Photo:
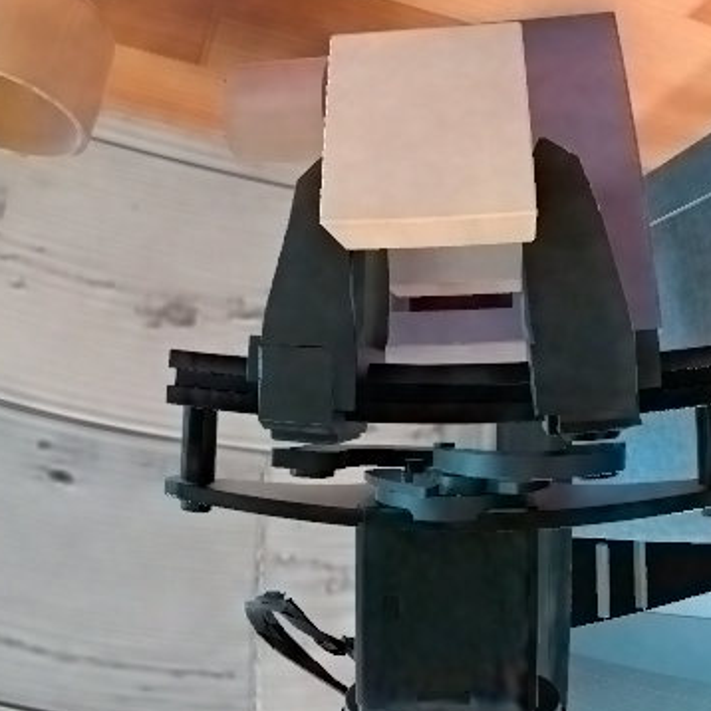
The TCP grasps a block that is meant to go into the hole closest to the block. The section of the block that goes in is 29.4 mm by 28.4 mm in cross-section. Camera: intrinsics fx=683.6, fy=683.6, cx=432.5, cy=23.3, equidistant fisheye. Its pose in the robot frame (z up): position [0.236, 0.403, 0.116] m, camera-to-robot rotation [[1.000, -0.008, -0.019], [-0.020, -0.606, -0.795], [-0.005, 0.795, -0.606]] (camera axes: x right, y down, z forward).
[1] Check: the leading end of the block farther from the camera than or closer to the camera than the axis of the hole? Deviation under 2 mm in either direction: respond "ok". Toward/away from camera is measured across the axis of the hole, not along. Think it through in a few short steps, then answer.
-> Leading end at [461, 229], hole at [450, 251]
Gap along the axis ≈ 19.0 mm
Pushed straight in, it lands at [470, 255]
Its miss has a component of 11.2 px closer to the camera
Scale that way ≈ 3.82 px/mm
Offset = 11.2 / 3.82 = 2.9 mm
Answer: closer
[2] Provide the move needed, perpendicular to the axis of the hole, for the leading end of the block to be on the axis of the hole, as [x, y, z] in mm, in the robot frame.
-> [-4.8, -0.6, -1.4]
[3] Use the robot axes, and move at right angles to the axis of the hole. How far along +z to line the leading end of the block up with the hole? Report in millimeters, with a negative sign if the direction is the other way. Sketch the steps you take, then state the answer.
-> Move right ≈ -4.1 mm, along [0.93, 0.13, -0.33]
Move farther from the camera ≈ 2.9 mm, along [-0.33, -0.04, -0.94]
z: -4.1 × -0.33 + 2.9 × -0.94 = -1.4 mm
Answer: -1.4
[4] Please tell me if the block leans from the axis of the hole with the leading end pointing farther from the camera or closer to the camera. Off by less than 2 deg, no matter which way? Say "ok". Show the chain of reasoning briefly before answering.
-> Leading end at [461, 229]
50 mm back along its center line: [434, 147]
If it were straight, that would be at [423, 119]
The difference has a component of 29.4 px closer to the camera
At about 5.69 px/mm, that's 29.4 / 5.69 = 5.2 mm
Its back end leans asin(5.2 / 50) = 6° that way, so its leading end points farther from the camera
Answer: farther
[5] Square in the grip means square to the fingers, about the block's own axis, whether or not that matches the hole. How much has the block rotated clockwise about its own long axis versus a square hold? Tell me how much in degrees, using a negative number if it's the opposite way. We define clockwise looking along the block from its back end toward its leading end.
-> -1
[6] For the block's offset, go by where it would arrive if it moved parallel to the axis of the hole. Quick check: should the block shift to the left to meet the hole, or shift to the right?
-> It should shift to the left.
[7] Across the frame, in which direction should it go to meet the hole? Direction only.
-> left
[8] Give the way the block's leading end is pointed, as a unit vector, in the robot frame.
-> [0.10, -0.99, -0.10]
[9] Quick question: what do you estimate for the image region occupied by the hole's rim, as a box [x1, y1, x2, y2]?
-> [390, 191, 513, 312]
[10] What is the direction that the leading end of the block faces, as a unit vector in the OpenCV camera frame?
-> [0.12, 0.52, 0.84]
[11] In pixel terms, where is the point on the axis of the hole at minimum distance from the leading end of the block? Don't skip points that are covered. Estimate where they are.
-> [439, 225]
